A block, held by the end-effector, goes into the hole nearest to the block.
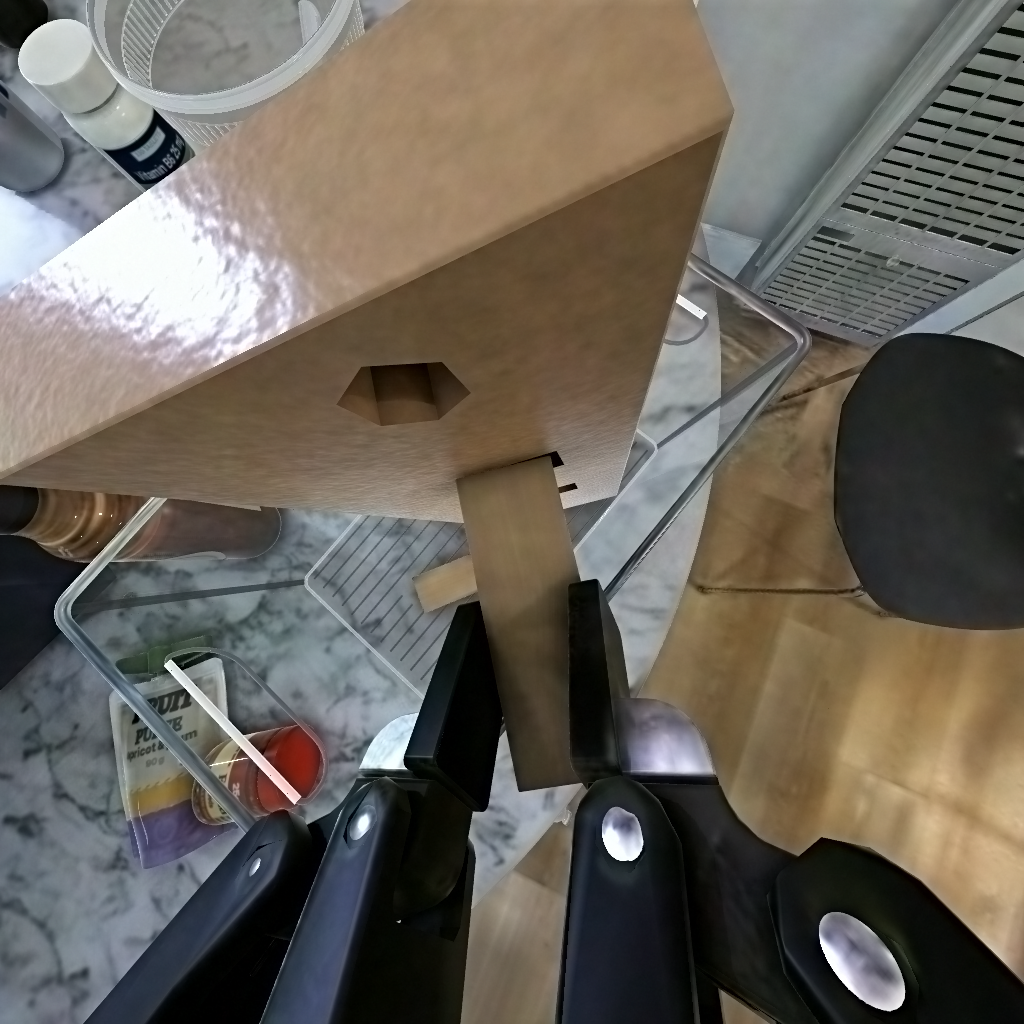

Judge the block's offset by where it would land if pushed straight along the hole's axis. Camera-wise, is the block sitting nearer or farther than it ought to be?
nearer
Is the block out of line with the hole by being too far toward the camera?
Yes
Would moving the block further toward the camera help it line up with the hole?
No
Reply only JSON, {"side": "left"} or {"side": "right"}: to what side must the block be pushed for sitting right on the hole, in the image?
{"side": "right"}
